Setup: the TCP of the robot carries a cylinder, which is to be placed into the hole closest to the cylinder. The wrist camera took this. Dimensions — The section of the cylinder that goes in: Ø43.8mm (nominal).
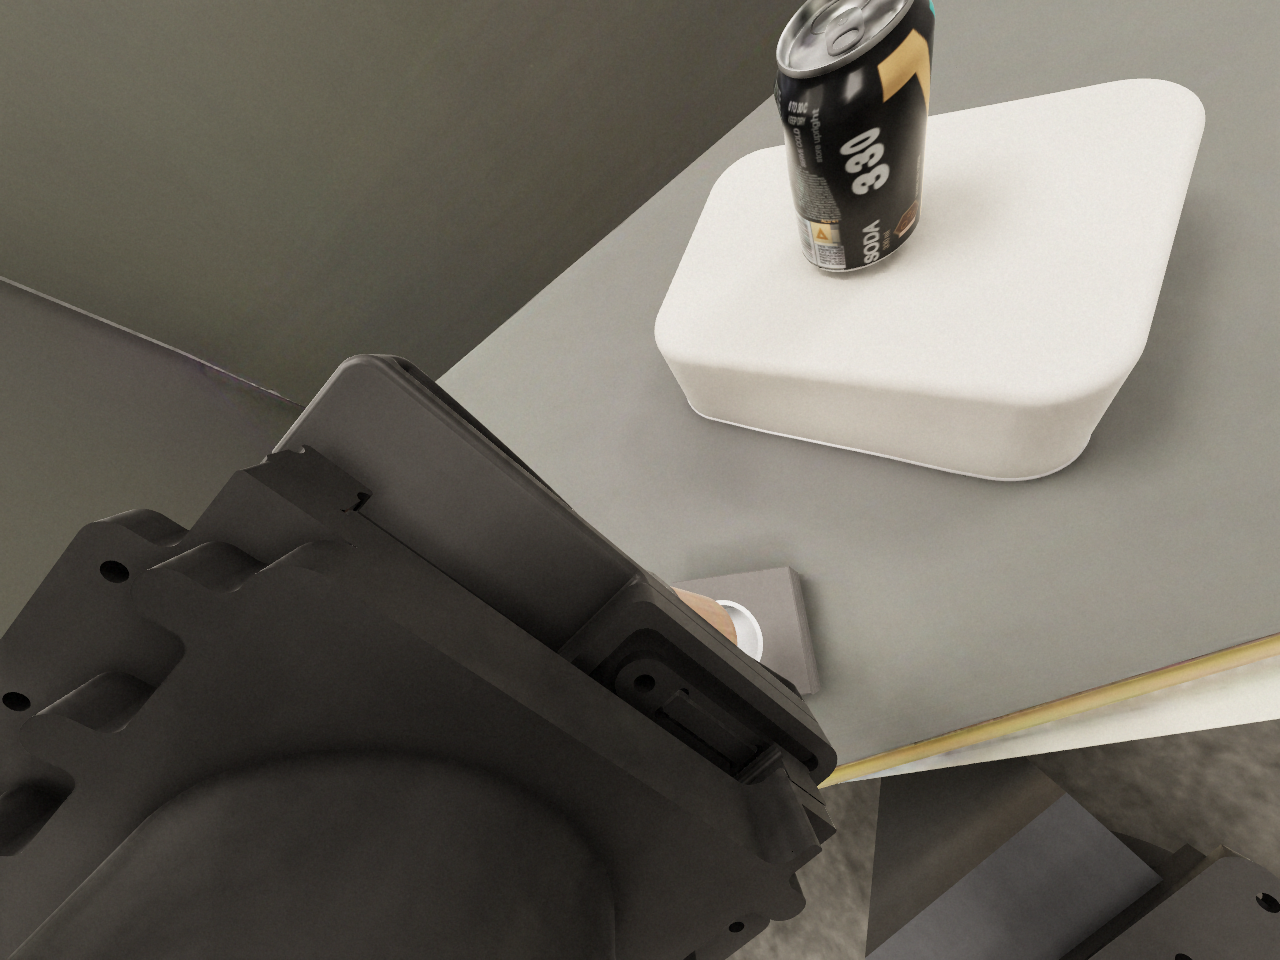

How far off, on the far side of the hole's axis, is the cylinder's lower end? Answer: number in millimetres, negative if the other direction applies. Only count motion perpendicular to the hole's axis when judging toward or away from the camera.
-14.4
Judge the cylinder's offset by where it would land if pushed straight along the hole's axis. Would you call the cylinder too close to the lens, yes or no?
Yes
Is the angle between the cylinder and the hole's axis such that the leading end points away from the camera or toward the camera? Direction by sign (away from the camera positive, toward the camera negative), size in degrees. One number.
-1
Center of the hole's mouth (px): [723, 640]
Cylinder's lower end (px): [694, 640]
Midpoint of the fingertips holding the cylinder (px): [616, 625]
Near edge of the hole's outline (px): [758, 641]
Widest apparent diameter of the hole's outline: 74 px
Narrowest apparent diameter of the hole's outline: 65 px
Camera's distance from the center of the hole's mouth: 30.9 cm
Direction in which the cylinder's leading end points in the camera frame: [0.50, 0.33, 0.80]
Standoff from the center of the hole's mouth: 85.8 mm
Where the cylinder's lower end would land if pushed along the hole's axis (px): [744, 641]
